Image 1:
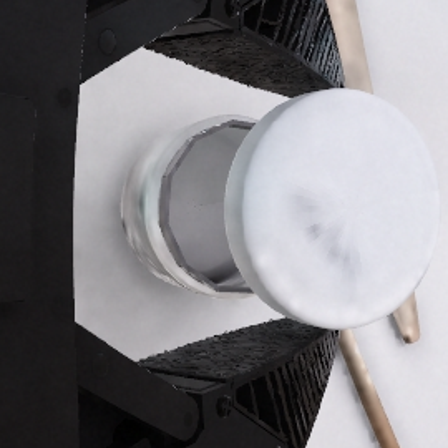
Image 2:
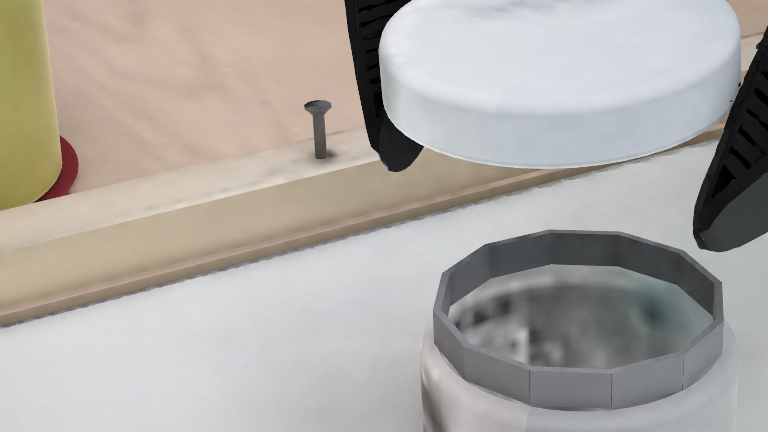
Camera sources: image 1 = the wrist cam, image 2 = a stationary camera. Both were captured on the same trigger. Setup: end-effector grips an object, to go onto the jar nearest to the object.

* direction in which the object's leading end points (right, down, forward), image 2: [0.09, 0.87, 0.49]
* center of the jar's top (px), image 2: (578, 295)
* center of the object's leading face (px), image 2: (559, 84)
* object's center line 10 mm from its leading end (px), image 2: (557, 29)
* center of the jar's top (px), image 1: (245, 207)
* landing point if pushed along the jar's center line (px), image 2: (558, 310)

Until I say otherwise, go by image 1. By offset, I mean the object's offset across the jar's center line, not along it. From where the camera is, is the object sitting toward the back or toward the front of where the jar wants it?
back
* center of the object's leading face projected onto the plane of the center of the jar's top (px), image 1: (264, 208)
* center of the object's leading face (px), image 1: (329, 208)
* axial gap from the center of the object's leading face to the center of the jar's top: 44 mm

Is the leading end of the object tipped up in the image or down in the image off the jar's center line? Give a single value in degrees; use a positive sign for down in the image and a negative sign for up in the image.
-1
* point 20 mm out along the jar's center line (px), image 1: (270, 207)

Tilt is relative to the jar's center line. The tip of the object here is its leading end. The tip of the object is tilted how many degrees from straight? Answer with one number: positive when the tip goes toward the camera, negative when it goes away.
+4°

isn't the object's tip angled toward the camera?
yes
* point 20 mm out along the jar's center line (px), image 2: (579, 197)
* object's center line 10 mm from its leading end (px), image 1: (350, 209)
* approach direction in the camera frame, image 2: [0.04, 0.89, 0.45]

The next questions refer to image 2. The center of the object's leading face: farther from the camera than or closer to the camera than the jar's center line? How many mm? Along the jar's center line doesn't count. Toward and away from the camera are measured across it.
closer, 5 mm

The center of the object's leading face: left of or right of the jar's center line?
left

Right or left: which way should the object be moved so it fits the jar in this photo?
right
